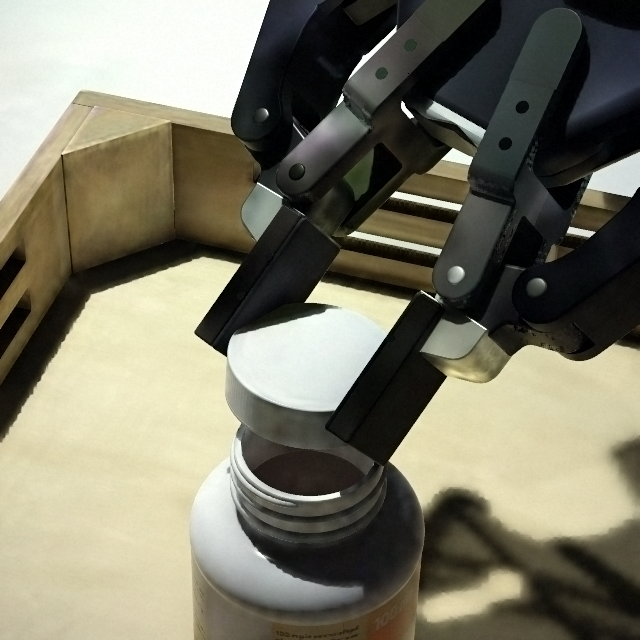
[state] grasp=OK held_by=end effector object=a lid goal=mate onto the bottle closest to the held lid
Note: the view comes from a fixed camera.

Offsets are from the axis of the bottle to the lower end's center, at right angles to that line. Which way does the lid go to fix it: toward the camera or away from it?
Toward the camera, 12.6 mm.
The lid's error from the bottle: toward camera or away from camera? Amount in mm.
Away from camera, 12.6 mm.
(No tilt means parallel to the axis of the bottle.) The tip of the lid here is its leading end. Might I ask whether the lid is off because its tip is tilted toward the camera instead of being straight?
Yes
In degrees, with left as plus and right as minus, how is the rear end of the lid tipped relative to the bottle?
-3°
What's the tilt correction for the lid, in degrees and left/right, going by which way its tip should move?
3° right
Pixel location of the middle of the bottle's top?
[309, 445]
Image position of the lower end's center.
[310, 392]
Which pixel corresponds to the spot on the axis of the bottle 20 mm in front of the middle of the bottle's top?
[311, 382]
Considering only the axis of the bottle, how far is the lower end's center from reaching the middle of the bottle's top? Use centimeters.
0.48 cm
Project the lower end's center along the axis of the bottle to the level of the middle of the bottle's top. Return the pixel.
[310, 407]
